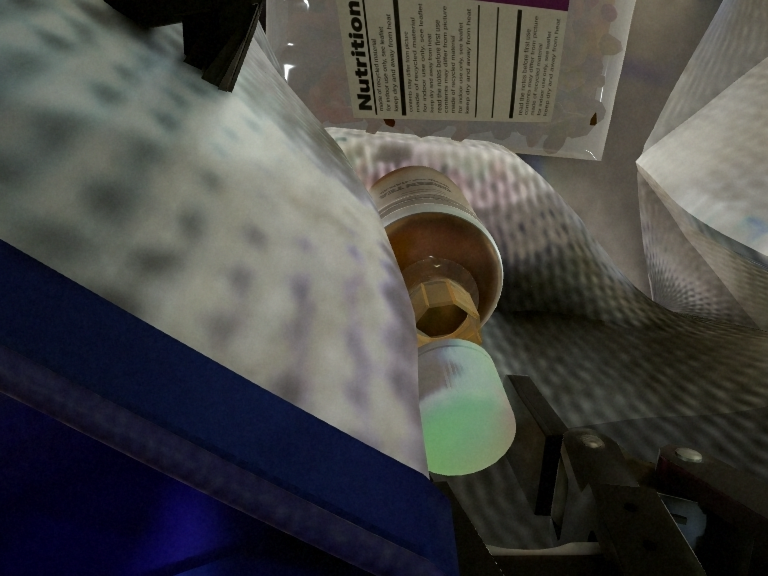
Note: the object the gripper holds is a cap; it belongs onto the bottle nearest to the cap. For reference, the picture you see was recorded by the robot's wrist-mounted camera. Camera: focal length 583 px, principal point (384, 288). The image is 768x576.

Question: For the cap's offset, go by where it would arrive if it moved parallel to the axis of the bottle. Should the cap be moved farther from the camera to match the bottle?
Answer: No
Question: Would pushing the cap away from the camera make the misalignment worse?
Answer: Yes
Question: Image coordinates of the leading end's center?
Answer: (444, 379)
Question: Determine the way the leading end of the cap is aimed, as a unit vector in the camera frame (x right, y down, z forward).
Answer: [-0.04, -0.53, 0.85]
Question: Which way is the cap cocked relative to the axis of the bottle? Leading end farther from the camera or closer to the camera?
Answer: closer
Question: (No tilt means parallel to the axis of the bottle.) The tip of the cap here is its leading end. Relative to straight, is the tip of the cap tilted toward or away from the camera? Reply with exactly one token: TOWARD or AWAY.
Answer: TOWARD
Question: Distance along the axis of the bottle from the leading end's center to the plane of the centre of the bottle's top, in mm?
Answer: 23.2 mm
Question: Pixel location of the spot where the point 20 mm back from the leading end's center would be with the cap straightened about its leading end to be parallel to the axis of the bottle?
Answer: (453, 416)
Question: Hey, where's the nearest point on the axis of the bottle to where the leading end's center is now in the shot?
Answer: (454, 367)
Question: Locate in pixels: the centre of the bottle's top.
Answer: (445, 335)
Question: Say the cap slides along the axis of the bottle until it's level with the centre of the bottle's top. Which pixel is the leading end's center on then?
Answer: (436, 345)
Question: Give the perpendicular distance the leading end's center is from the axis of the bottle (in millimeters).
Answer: 4.6 mm
